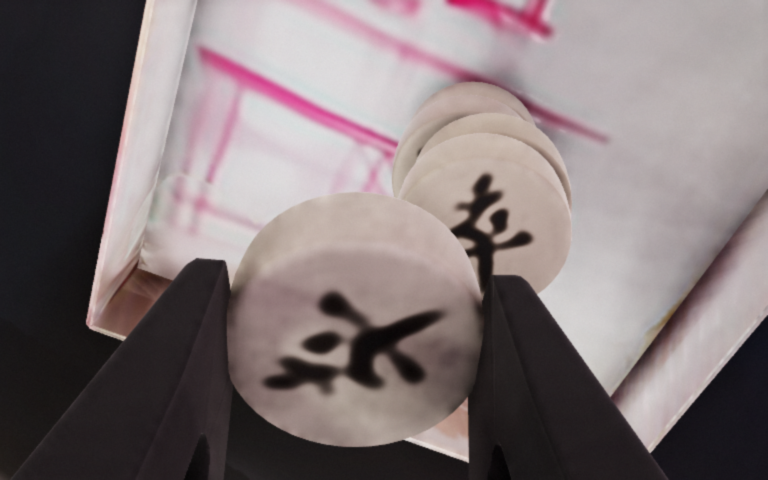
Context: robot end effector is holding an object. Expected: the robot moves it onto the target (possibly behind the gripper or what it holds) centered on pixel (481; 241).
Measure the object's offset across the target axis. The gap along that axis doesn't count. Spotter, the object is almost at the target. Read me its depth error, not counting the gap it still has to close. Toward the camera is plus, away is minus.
+6.9 mm

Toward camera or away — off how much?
6.9 mm toward the camera.

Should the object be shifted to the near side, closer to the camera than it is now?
No

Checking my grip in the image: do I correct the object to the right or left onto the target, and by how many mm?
Right, 15.1 mm

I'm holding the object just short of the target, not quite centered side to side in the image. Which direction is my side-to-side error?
Leftward.

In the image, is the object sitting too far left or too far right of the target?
Left

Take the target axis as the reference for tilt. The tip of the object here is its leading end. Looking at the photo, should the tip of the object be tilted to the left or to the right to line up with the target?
To the right.
